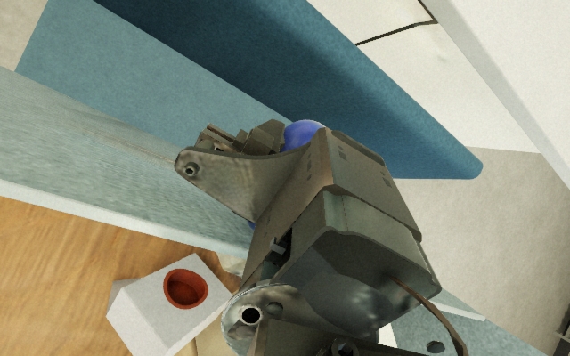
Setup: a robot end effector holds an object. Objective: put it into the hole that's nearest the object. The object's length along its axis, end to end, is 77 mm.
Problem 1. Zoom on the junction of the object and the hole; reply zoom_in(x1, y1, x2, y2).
zoom_in(100, 146, 310, 356)
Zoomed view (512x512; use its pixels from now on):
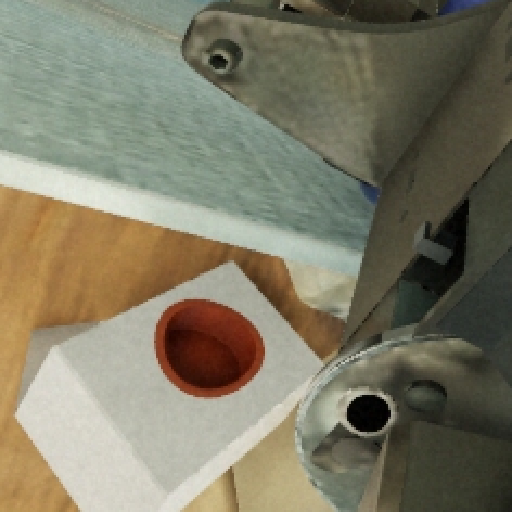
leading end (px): (375, 203)
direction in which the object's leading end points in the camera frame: [-0.53, 0.82, 0.23]
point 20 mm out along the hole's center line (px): (239, 303)
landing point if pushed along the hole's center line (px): (242, 384)
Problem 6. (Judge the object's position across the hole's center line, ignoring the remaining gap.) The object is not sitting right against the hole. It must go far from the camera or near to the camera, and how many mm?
Far from the camera, by 4.9 mm.
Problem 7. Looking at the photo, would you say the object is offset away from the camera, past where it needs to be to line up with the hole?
No
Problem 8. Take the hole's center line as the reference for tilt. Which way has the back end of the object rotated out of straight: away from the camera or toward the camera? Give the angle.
Away from the camera, 6.9°
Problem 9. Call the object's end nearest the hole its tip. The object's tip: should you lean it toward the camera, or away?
away
